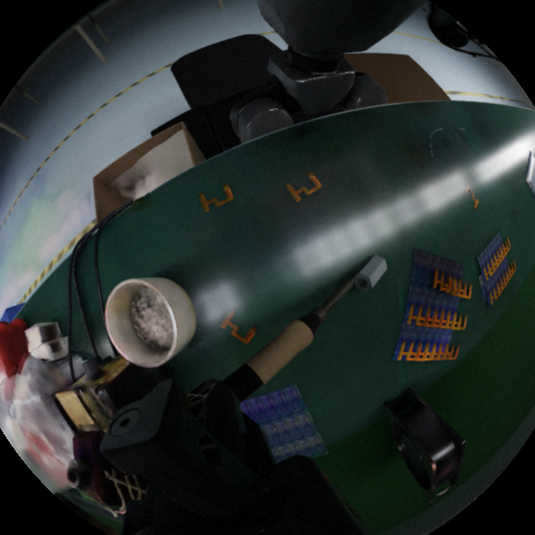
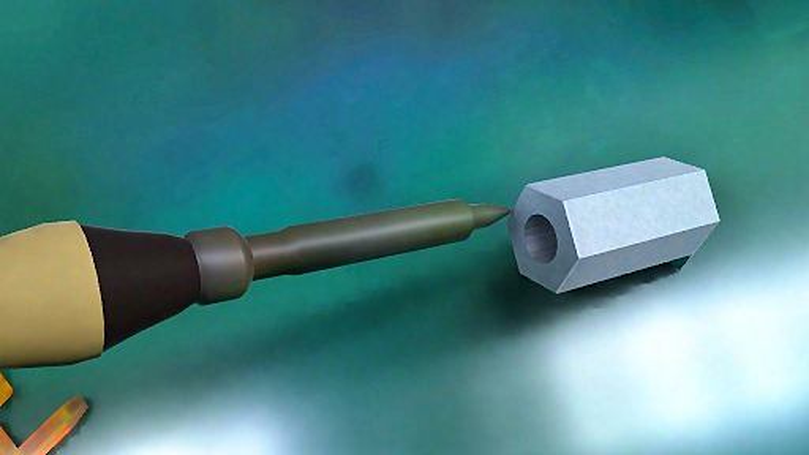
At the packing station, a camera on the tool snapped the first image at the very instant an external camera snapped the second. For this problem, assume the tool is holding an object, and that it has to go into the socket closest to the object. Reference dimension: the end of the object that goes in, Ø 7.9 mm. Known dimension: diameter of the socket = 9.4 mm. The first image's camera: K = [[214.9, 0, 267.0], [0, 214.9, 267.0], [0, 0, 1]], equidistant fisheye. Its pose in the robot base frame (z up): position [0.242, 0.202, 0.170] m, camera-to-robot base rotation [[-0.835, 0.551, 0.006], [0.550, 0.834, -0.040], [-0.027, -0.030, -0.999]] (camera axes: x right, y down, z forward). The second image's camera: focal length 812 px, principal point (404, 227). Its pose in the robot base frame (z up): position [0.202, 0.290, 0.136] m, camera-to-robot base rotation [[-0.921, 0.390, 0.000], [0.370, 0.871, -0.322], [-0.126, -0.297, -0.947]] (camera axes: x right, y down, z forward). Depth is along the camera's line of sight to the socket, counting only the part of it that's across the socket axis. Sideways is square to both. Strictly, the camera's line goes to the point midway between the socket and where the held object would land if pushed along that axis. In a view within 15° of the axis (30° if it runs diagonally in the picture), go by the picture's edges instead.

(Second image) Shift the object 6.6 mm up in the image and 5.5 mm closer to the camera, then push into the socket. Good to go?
No. That move goes the wrong way. Swing the object's back end 3° farther from the camera, pivoting on its leading end. Move the object 6.6 mm down in the image and 5.5 mm closer to the camera. Then push it straight in.
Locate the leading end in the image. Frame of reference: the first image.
(355, 277)
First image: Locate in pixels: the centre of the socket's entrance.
(362, 282)
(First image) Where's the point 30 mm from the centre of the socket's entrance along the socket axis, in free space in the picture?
(345, 301)
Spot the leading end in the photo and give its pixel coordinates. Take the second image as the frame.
(509, 210)
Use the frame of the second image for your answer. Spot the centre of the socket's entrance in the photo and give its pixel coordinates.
(540, 239)
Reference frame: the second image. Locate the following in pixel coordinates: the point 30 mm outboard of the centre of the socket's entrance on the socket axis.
(402, 272)
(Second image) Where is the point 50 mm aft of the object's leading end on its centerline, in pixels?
(268, 255)
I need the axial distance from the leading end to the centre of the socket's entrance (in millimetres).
1.4 mm
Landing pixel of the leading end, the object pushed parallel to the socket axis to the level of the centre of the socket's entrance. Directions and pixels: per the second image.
(515, 209)
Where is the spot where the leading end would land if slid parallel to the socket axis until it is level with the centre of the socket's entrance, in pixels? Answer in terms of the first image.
(355, 276)
